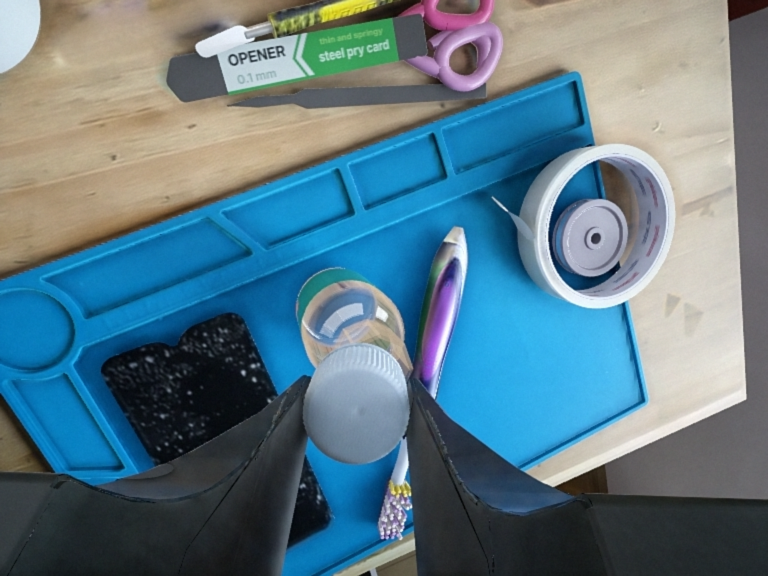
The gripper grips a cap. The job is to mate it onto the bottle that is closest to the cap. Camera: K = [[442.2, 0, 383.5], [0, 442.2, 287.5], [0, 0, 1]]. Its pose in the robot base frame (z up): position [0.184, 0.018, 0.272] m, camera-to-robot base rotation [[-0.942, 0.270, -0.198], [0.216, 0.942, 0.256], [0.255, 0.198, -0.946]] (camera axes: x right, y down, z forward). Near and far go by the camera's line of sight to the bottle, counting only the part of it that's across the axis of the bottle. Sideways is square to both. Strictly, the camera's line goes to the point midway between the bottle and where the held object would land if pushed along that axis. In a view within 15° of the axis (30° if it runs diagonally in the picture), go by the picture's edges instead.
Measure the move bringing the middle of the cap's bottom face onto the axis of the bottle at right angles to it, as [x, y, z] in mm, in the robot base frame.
[-8.5, -1.5, 0.0]
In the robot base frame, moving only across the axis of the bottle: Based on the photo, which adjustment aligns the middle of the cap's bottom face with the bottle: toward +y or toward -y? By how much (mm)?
-y, 1.5 mm
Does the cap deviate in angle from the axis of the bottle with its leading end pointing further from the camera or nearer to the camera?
further
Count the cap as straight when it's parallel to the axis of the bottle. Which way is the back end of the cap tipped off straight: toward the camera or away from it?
The back end is tipped toward the camera.
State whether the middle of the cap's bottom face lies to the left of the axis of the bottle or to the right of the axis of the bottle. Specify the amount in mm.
left, 8.6 mm
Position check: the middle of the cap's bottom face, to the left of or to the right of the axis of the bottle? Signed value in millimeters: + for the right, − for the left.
-8.6
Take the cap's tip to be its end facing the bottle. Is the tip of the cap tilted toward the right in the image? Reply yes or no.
yes
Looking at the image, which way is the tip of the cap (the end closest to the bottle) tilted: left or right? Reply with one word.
right
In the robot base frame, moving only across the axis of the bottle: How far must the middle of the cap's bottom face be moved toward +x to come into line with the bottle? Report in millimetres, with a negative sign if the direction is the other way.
-8.5
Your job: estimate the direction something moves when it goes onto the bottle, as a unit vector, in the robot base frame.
[0.00, 0.00, -1.00]
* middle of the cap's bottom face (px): (358, 388)
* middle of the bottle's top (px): (377, 370)
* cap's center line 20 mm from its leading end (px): (356, 411)
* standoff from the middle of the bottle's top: 5.8 mm
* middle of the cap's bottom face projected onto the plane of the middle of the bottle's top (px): (355, 381)
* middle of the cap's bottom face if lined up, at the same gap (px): (381, 376)
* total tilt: 15 degrees
